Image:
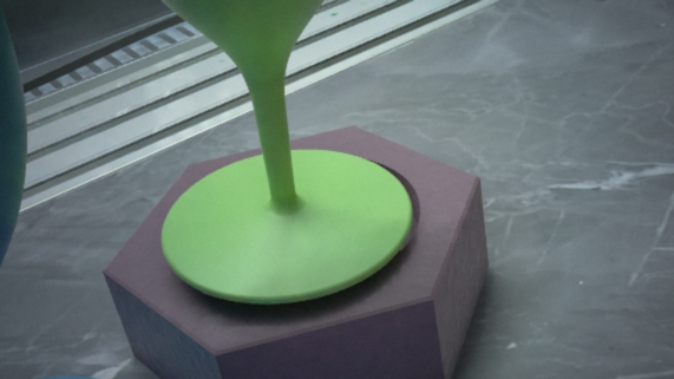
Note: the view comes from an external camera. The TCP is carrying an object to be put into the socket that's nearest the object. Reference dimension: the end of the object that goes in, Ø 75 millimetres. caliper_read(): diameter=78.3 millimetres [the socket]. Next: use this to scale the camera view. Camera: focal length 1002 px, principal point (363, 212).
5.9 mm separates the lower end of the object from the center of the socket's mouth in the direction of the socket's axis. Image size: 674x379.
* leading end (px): (287, 222)
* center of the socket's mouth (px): (294, 222)
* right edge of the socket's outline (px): (416, 193)
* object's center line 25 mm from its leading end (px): (276, 151)
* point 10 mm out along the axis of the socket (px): (288, 195)
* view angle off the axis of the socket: 56.5°
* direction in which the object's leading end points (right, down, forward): [0.08, 0.81, 0.58]
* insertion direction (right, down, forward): [0.15, 0.82, 0.56]
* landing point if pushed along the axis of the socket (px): (291, 238)

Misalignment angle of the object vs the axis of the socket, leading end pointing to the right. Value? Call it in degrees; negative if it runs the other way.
-3.4

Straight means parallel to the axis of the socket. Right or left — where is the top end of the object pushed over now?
It is pushed over to the right.

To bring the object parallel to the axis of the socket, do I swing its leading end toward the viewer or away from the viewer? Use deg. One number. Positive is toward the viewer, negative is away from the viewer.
2.2

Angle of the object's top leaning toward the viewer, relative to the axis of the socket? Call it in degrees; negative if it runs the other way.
2.2

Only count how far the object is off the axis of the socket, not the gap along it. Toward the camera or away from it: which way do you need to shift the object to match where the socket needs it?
Away

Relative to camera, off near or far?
Near
